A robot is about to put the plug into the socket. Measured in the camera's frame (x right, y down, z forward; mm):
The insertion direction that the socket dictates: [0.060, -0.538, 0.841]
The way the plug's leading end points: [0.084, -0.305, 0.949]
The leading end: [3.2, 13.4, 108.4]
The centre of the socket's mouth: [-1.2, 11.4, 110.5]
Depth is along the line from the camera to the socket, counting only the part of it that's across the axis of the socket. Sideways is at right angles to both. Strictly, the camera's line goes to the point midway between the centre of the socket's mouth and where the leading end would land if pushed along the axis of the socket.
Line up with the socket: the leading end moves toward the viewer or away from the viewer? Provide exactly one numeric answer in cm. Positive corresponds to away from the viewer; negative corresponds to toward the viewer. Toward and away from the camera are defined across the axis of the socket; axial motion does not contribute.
-0.03
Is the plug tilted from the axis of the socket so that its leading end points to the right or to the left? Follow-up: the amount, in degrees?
2° right
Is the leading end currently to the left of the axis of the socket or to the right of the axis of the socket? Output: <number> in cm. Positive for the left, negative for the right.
-0.46
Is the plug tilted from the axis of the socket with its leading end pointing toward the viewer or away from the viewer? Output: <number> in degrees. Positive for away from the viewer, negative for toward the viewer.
+15
